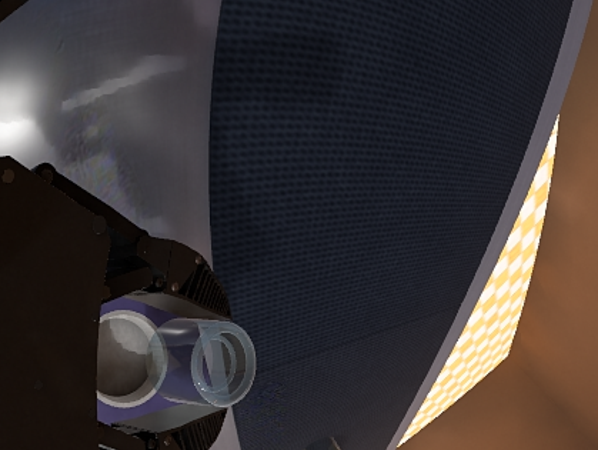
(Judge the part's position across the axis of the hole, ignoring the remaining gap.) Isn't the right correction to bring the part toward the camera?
Yes

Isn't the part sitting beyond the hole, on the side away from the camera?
Yes

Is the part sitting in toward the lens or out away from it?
out

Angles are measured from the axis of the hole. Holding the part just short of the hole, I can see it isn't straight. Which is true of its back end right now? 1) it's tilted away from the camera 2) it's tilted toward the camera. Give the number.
1

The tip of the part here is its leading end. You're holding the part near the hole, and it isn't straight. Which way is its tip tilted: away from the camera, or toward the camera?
toward

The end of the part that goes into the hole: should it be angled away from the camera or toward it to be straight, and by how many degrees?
Away from the camera, 13°
